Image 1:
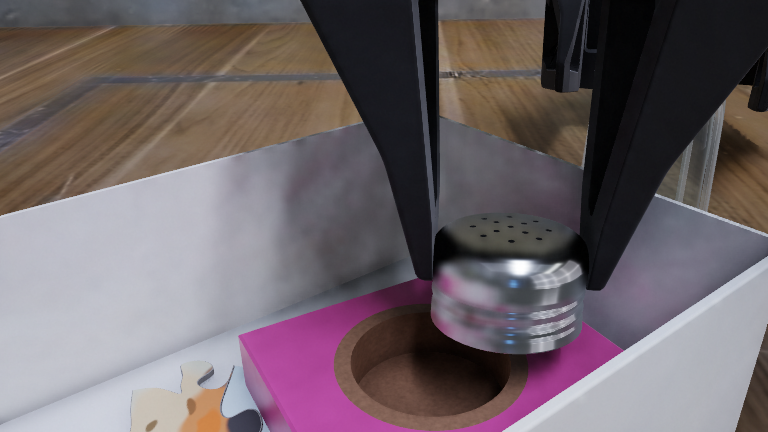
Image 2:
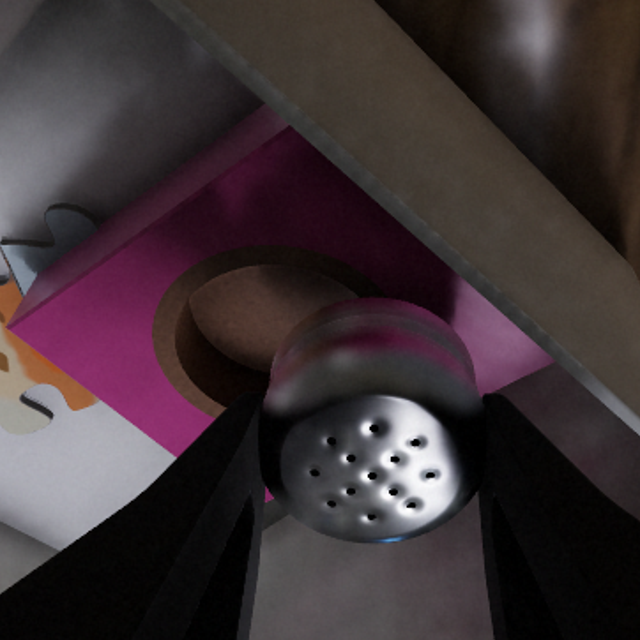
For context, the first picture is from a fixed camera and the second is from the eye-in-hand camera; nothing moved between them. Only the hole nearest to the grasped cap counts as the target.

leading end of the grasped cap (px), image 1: (504, 316)
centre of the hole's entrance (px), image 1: (430, 358)
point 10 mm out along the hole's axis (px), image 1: (430, 323)
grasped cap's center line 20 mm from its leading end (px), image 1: (510, 232)
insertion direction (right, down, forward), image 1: [0.02, 0.89, 0.45]
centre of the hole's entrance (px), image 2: (279, 349)
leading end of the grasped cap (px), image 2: (372, 385)
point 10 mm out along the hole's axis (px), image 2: (273, 389)
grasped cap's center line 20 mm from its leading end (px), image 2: (372, 470)
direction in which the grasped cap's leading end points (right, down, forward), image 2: [0.02, -0.45, 0.89]
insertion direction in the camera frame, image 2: [0.02, -0.58, 0.81]
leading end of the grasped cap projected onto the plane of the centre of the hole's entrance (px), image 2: (372, 339)
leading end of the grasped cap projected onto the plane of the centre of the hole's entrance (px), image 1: (501, 357)
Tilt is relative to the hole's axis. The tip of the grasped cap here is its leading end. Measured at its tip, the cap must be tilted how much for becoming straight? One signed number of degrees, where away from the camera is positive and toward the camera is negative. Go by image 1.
+9°
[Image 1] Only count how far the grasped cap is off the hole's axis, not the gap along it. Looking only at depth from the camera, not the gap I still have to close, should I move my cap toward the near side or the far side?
Toward the near side.
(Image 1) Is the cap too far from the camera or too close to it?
Too far from the camera, by 3 mm.
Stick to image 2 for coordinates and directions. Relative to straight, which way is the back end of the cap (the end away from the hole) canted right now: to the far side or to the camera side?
Camera side
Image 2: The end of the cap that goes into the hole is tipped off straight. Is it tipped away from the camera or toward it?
away
